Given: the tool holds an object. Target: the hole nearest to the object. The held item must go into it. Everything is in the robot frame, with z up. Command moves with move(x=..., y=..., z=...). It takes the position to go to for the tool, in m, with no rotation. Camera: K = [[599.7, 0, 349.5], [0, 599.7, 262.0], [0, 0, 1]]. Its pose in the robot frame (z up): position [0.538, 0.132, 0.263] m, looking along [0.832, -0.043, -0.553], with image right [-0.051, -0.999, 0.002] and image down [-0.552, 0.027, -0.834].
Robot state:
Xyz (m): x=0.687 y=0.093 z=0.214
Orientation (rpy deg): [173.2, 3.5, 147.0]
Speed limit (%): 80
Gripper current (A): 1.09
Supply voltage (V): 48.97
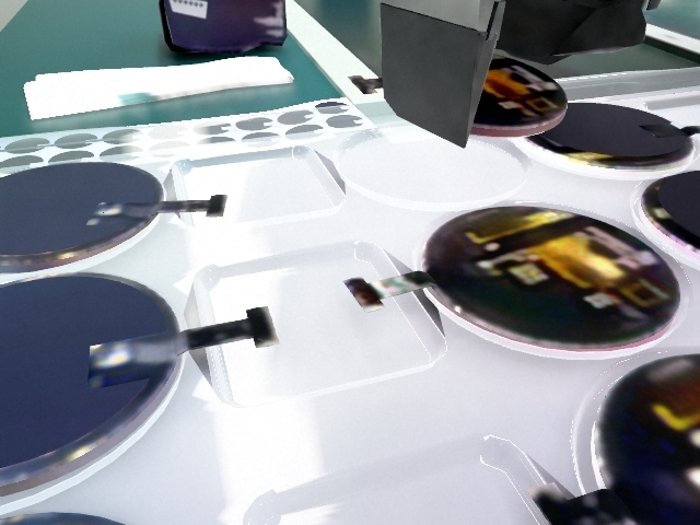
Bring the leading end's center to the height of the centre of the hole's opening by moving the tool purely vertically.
move(x=0.687, y=0.093, z=0.201)
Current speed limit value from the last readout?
80%
